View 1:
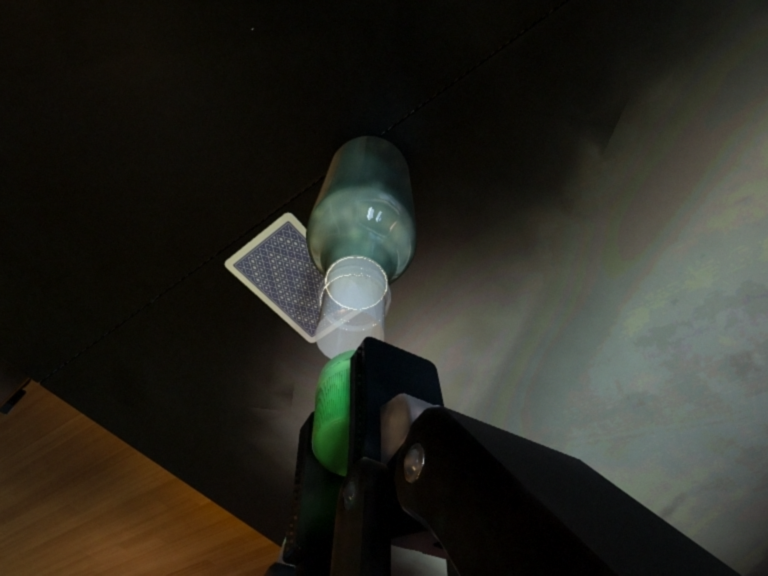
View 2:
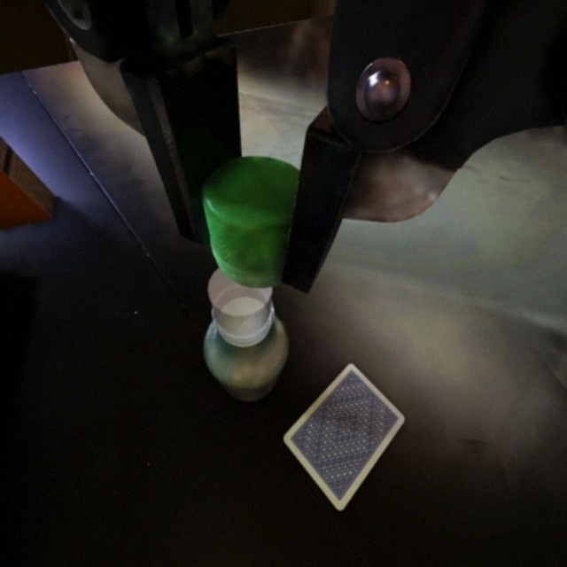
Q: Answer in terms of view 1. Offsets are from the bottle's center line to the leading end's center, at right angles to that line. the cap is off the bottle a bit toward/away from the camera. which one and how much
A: away, 5.5 mm

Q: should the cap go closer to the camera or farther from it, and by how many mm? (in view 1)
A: closer to the camera, 5.5 mm

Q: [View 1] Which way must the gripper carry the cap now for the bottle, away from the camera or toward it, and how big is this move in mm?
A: Toward the camera, 5.5 mm.

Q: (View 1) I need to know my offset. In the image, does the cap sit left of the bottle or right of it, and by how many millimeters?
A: Right of it, 5.1 mm

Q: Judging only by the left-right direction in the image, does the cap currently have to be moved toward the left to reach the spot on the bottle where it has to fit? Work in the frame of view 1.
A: Yes

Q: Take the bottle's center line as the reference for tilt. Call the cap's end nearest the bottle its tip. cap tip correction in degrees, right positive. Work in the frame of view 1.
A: 3
